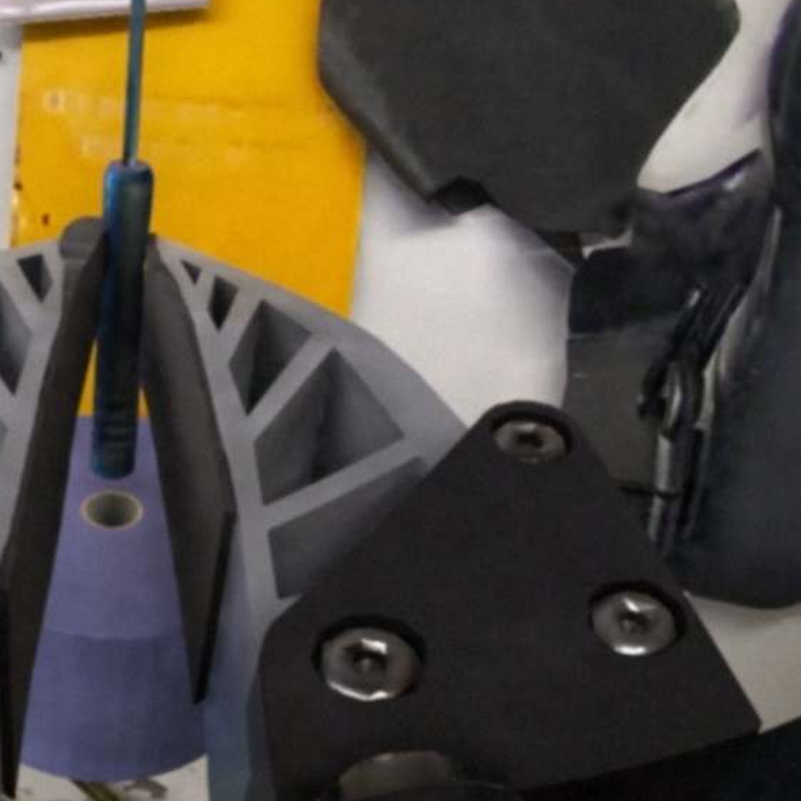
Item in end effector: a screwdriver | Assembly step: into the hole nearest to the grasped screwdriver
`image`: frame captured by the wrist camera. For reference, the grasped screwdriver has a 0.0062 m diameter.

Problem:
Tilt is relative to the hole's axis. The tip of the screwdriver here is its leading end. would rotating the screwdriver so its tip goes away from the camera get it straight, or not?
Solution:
yes
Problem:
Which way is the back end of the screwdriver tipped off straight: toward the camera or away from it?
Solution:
The back end is tipped away from the camera.
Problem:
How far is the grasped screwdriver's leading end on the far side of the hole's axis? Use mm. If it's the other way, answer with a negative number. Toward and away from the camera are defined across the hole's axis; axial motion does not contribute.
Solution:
0.3
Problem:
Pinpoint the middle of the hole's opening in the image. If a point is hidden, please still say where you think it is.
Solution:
[111, 509]
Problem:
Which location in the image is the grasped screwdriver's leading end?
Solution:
[112, 469]
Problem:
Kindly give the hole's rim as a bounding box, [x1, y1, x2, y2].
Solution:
[85, 493, 138, 527]
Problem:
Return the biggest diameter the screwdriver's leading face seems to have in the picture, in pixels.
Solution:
45
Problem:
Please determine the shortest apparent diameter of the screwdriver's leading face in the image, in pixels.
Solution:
25
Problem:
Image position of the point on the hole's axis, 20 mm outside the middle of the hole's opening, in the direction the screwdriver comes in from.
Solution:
[118, 399]
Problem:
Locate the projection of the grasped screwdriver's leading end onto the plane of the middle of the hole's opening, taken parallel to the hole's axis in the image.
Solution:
[110, 508]
